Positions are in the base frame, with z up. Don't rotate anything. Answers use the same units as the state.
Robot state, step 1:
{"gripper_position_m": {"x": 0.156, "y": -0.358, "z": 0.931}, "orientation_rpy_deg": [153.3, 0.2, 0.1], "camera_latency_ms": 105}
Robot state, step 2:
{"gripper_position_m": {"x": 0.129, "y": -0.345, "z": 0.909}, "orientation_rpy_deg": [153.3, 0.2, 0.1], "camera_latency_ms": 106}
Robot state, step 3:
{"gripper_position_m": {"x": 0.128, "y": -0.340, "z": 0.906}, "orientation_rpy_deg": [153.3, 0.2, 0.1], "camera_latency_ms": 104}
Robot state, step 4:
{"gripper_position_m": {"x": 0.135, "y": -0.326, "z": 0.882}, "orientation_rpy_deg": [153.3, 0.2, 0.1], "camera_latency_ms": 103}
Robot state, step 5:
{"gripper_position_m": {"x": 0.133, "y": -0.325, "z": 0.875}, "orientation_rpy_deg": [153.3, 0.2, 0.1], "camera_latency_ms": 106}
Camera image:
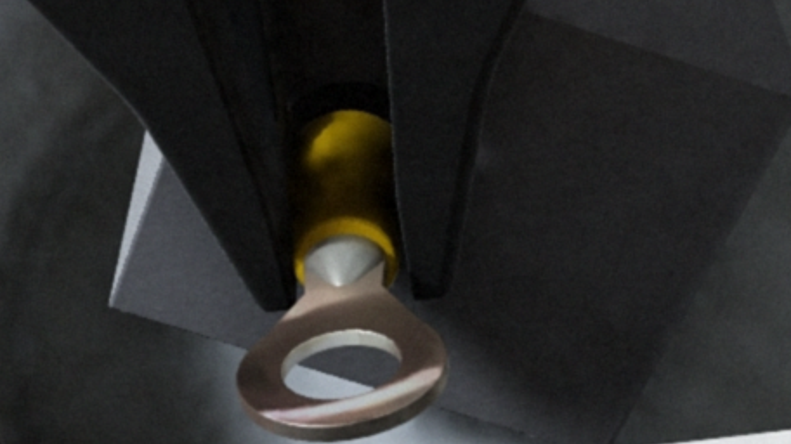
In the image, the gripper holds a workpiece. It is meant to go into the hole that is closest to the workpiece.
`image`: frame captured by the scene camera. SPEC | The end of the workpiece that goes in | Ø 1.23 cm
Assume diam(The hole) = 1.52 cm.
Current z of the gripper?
0.875 m
